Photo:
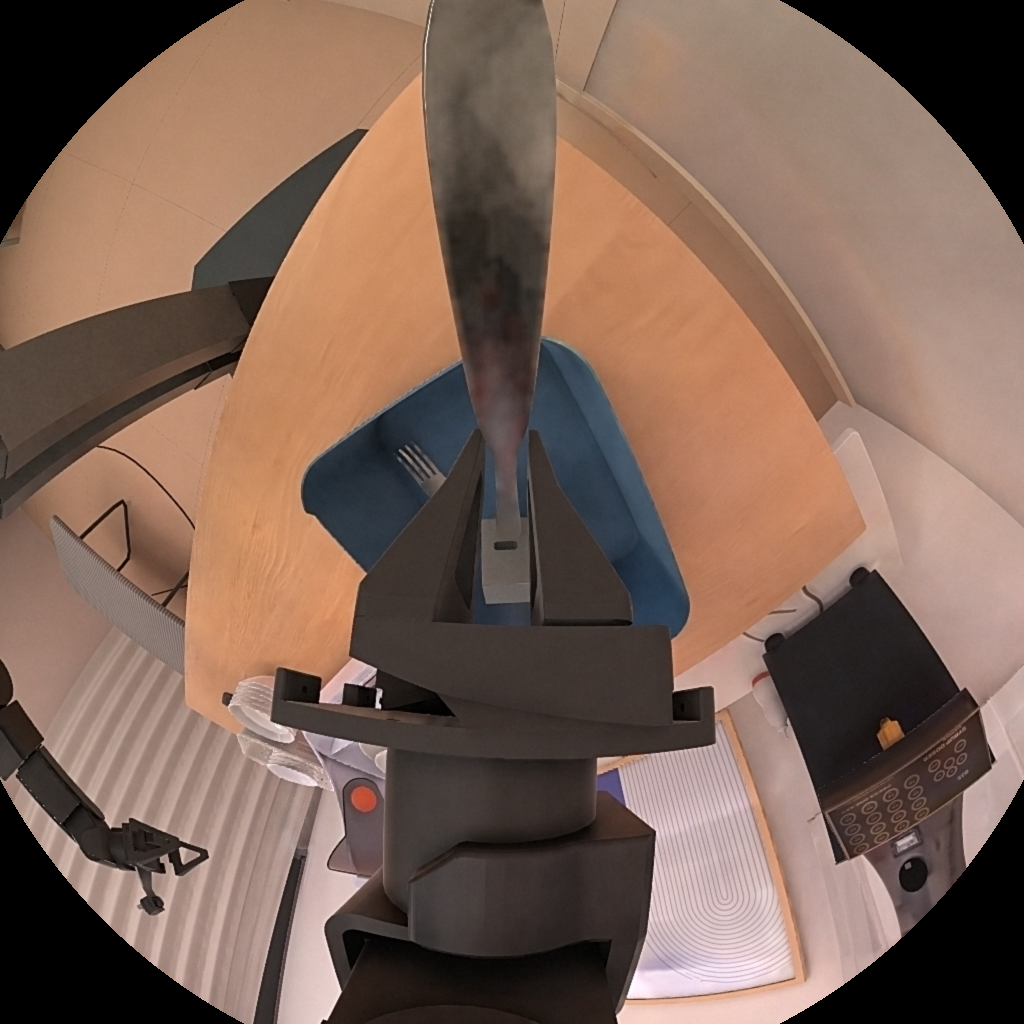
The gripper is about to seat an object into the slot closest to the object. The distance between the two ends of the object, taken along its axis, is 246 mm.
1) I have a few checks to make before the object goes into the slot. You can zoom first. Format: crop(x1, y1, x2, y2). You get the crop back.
crop(460, 480, 560, 580)
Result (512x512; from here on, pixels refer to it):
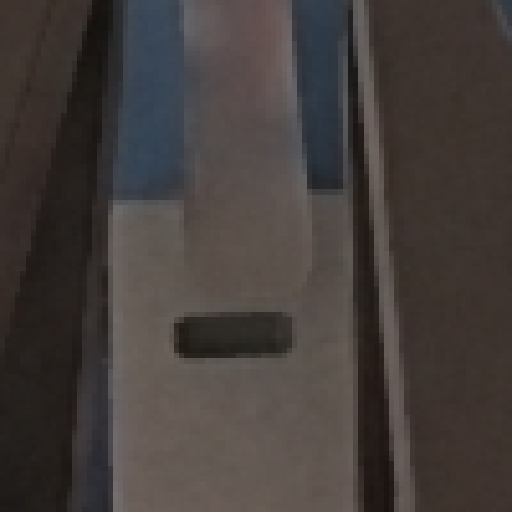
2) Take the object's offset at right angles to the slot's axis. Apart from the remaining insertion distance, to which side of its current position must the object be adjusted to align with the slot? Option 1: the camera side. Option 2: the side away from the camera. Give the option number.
2
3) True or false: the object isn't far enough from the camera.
True
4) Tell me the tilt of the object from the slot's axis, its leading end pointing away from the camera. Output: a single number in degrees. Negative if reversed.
12
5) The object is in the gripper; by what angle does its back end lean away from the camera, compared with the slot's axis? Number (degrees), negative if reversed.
-12
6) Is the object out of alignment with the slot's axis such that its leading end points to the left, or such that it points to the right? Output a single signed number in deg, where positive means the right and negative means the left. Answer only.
1
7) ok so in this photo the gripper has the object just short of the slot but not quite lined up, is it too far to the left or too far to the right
too far to the right
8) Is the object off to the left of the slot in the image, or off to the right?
It's off to the right.
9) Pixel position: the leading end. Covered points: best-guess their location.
(250, 287)
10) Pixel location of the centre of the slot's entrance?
(234, 335)
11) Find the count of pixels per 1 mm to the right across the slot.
7.9
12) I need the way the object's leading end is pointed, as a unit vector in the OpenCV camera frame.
[0.00, 0.30, 0.95]
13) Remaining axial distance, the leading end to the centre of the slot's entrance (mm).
17.3 mm
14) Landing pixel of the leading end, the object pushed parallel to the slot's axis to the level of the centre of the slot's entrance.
(251, 347)
